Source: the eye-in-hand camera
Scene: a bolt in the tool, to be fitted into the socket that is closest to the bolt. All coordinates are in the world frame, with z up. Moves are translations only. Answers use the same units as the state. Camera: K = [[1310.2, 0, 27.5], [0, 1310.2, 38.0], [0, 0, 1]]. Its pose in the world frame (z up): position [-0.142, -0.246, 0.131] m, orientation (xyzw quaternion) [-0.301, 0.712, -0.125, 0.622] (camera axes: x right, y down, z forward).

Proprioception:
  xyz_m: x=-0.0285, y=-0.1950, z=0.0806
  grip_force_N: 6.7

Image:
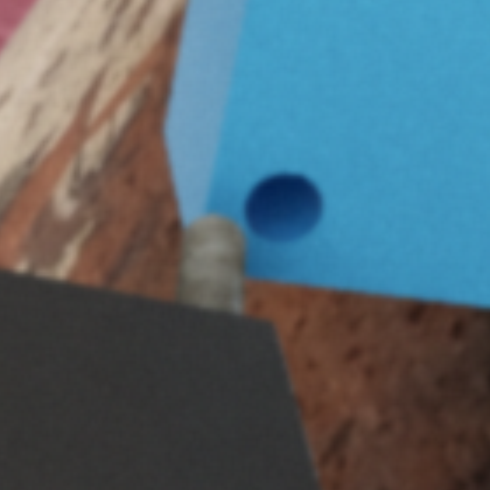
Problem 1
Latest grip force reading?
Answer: 6.7 N
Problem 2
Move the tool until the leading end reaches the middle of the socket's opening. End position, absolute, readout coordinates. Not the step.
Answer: x=-0.0243, y=-0.2024, z=0.0744
